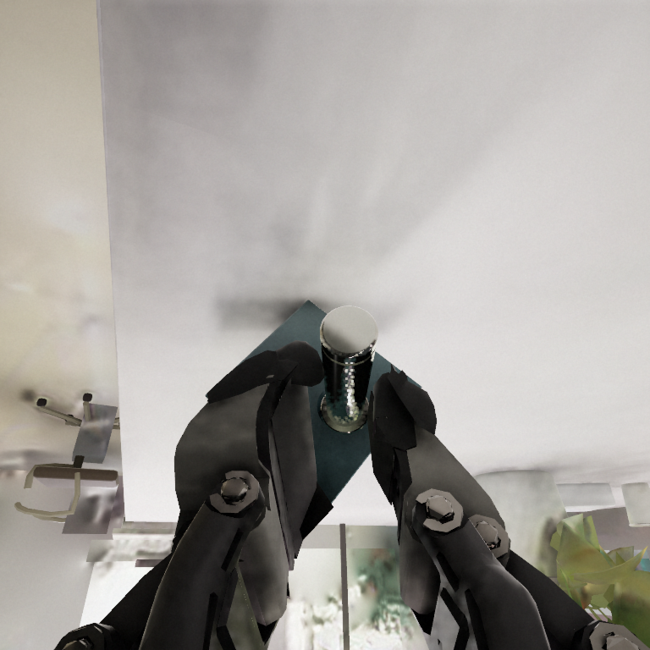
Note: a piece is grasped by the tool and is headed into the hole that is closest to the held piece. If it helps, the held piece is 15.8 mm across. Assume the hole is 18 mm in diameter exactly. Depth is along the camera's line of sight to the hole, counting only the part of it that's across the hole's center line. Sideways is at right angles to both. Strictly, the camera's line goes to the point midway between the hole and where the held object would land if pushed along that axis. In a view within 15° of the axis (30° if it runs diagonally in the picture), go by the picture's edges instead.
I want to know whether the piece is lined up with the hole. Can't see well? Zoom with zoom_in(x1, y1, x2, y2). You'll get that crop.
zoom_in(240, 270, 440, 470)
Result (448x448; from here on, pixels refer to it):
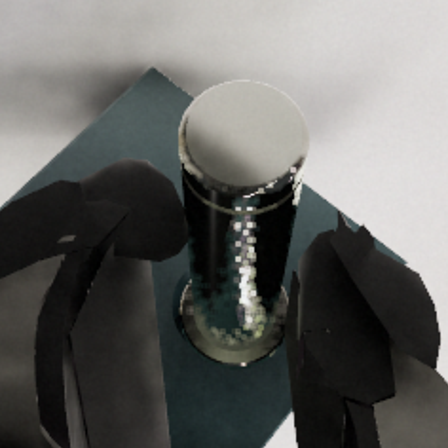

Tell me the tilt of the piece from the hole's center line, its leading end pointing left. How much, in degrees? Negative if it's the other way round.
-5

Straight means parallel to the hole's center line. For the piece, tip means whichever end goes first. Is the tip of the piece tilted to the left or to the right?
The tip is tilted to the right.

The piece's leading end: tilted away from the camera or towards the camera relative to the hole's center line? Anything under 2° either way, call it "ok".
away

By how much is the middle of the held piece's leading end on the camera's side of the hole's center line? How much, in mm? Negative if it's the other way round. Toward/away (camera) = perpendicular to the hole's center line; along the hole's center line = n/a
6.7

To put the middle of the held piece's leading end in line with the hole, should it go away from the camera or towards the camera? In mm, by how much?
away, 6.7 mm
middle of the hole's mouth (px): x=226, y=306
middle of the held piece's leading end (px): x=234, y=315
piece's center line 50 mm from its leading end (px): x=242, y=171
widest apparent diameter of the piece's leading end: 108 px
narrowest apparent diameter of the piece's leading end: 105 px
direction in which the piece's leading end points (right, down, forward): [0.03, 0.47, 0.88]
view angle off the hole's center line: 19°
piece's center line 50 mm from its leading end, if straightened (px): x=292, y=161
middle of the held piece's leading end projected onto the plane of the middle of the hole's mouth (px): x=222, y=347
